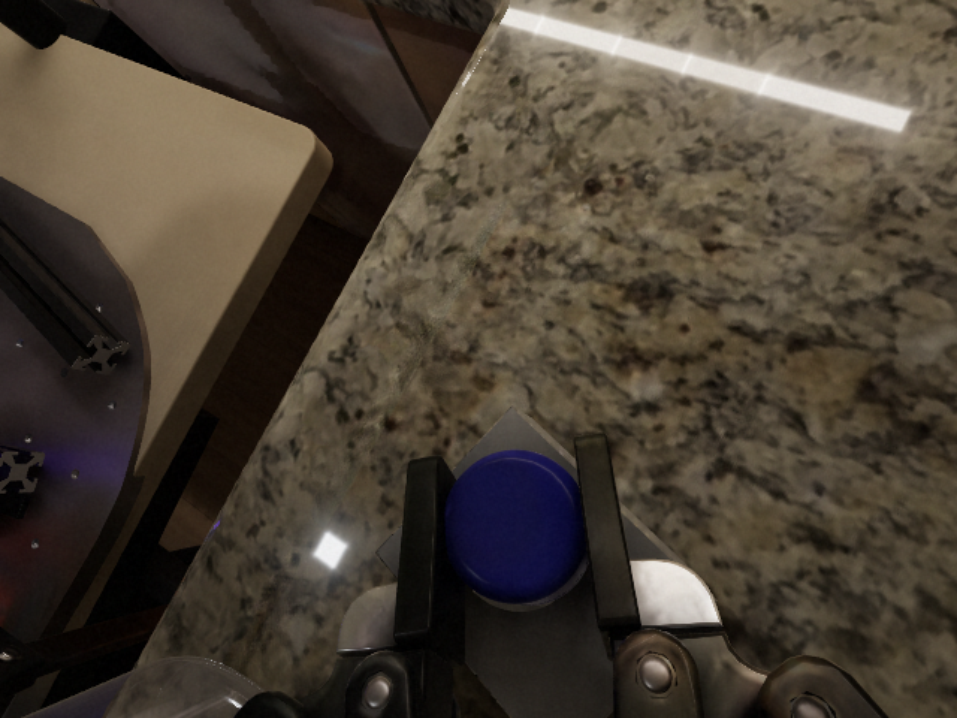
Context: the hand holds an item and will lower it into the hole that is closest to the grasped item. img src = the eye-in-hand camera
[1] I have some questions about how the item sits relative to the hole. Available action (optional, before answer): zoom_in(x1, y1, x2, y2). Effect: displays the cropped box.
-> zoom_in(370, 320, 680, 630)
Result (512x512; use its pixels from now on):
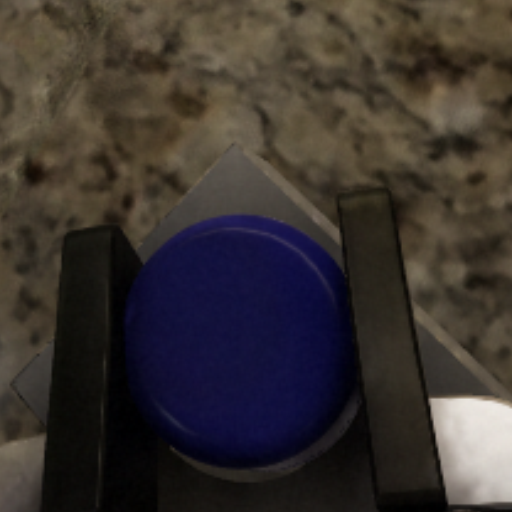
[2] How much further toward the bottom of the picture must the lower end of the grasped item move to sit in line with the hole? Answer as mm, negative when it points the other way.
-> +2
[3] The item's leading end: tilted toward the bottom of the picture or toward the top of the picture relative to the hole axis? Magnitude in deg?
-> 14° down
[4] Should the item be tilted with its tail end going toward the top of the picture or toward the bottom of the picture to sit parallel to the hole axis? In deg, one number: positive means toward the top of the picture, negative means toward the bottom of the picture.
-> -14
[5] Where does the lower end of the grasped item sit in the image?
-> (260, 355)
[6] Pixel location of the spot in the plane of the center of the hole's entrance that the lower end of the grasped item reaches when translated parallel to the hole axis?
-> (267, 350)
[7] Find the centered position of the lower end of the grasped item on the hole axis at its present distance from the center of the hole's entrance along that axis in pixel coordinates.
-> (231, 371)
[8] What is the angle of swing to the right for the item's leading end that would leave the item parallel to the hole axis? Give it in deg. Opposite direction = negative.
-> 0
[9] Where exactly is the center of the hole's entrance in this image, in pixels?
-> (240, 364)
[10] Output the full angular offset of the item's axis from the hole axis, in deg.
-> 14
